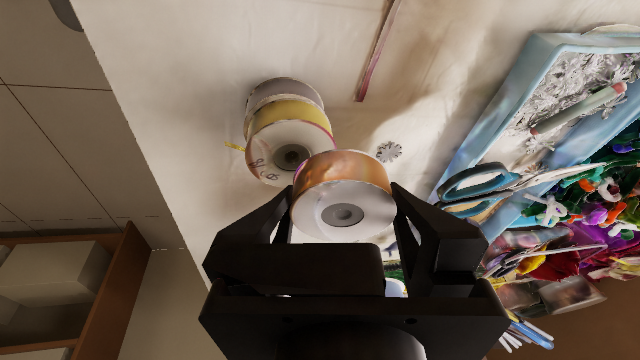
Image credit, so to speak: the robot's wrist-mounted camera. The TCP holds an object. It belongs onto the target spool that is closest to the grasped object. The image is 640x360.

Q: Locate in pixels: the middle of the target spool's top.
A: (292, 158)
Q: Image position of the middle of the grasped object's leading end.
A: (340, 185)
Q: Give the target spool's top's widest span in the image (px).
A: 92 px
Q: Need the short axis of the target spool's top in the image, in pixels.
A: 68 px
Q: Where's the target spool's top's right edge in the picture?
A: (337, 149)
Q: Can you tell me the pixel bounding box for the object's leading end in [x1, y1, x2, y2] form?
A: [292, 148, 389, 212]
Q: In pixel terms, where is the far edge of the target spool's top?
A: (300, 187)
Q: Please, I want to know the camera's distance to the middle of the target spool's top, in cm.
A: 19.4 cm
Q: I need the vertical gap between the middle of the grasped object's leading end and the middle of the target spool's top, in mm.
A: 25.6 mm
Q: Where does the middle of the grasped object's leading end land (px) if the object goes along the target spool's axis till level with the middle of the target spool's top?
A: (334, 160)
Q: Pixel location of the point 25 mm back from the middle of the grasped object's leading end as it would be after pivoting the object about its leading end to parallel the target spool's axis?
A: (348, 213)
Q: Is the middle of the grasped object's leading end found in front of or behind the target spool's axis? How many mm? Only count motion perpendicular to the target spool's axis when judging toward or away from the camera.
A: Behind, 10.6 mm
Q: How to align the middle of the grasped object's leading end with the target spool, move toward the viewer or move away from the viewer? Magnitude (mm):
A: Toward, 10.6 mm
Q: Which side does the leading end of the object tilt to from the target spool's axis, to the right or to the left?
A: Right
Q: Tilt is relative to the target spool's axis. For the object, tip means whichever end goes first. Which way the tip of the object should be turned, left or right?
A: It should be turned to the left.
